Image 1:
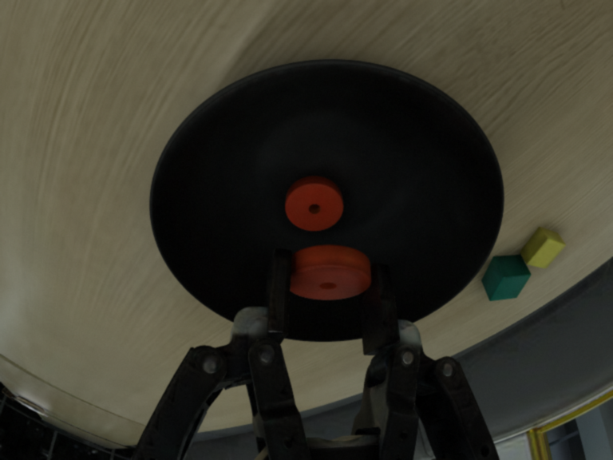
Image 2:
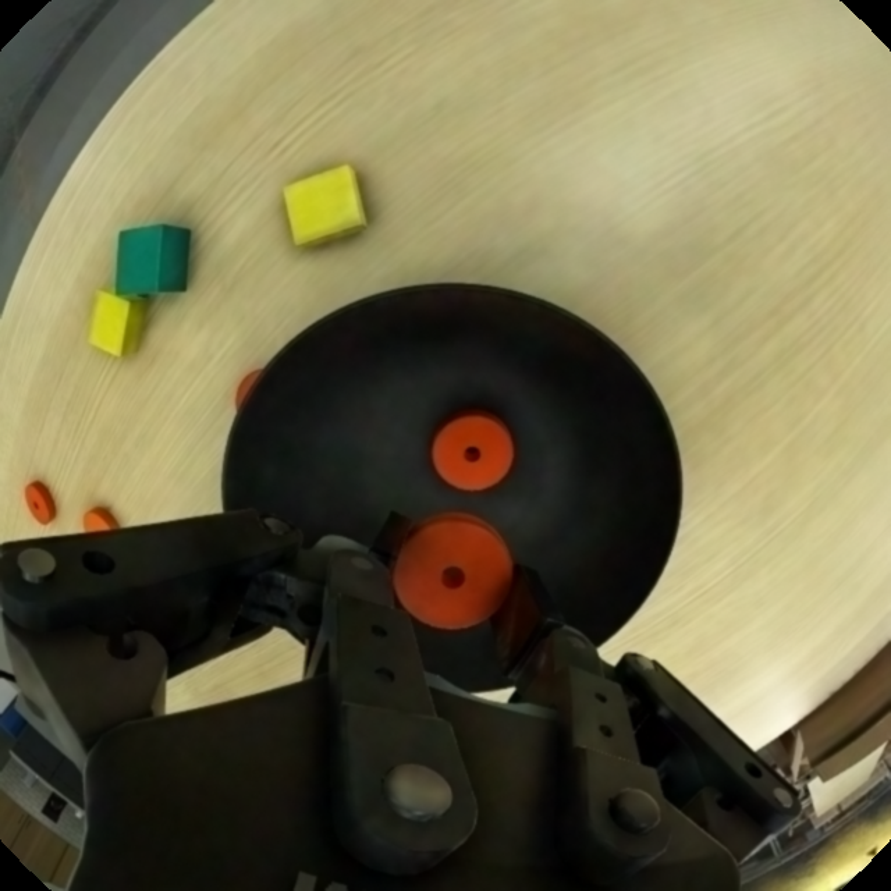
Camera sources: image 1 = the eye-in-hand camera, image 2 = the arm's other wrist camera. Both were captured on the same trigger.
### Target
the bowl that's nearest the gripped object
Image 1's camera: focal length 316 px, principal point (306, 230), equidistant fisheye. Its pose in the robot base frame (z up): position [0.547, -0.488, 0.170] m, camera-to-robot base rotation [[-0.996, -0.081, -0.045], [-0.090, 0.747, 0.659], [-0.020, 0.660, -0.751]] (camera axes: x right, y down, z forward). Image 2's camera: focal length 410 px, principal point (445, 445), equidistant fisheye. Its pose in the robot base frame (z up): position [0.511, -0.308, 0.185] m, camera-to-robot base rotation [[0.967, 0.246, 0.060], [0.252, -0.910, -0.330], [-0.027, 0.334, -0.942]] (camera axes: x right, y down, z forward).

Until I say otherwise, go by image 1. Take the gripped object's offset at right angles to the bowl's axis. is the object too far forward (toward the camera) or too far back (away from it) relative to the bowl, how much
too far forward, 1.5 mm

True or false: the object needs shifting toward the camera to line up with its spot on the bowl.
False

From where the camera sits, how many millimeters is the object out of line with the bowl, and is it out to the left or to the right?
0.8 mm, to the left

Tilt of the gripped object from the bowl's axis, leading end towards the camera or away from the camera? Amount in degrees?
16° towards

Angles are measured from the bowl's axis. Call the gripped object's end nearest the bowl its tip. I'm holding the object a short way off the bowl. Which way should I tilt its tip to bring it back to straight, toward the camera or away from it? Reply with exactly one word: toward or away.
away

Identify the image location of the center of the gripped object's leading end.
(327, 264)

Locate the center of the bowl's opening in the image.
(329, 253)

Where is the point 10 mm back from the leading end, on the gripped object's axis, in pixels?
(328, 285)

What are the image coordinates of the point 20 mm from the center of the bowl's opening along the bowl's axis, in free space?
(330, 287)

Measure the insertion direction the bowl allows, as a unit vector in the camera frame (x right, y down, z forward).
[0.02, -0.66, 0.75]

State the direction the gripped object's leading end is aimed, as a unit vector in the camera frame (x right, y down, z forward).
[0.02, -0.84, 0.54]

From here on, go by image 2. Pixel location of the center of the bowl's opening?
(450, 548)

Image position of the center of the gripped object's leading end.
(451, 565)

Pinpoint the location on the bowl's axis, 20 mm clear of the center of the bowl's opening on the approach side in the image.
(449, 584)

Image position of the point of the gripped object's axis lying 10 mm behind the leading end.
(452, 577)

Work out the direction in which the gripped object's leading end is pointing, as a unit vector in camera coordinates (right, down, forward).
[-0.02, -0.06, 1.00]

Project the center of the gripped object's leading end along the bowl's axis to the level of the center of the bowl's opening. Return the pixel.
(452, 551)

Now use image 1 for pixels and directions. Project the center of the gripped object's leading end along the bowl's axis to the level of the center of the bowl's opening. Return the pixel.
(327, 251)

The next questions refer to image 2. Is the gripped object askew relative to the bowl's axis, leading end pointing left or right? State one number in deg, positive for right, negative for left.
-2

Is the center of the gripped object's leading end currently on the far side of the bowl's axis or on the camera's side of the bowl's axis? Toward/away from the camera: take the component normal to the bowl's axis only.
far side

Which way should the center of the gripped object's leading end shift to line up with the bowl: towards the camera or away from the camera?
towards
